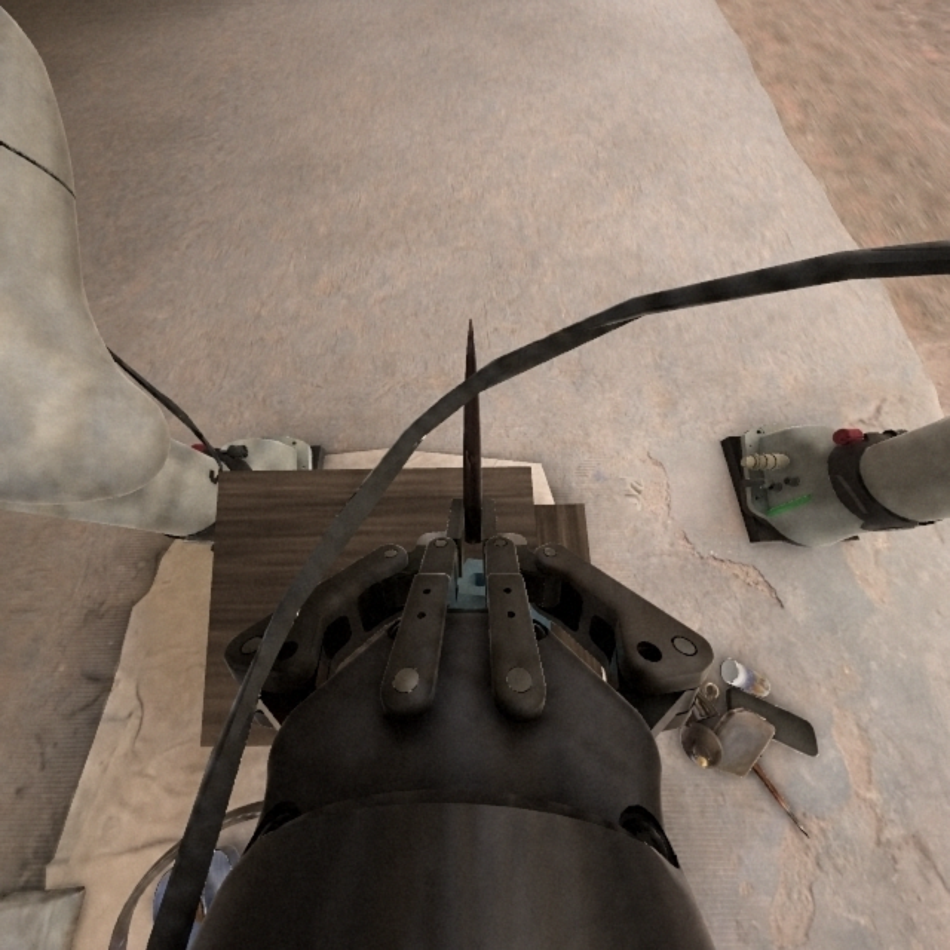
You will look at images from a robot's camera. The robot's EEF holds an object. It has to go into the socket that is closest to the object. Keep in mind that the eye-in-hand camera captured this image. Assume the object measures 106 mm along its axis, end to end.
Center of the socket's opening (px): x=480, y=579
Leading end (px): x=473, y=538
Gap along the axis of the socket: 27 mm
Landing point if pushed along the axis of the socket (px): x=474, y=583
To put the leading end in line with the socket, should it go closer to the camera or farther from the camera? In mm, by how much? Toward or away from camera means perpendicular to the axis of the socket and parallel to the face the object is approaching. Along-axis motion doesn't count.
5 mm farther
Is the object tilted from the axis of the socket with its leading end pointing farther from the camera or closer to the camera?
Farther
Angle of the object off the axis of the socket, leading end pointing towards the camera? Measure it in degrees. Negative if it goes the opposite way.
-17
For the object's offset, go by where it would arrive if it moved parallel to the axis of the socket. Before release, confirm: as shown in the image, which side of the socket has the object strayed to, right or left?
Left
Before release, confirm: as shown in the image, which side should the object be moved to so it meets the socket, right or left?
Right
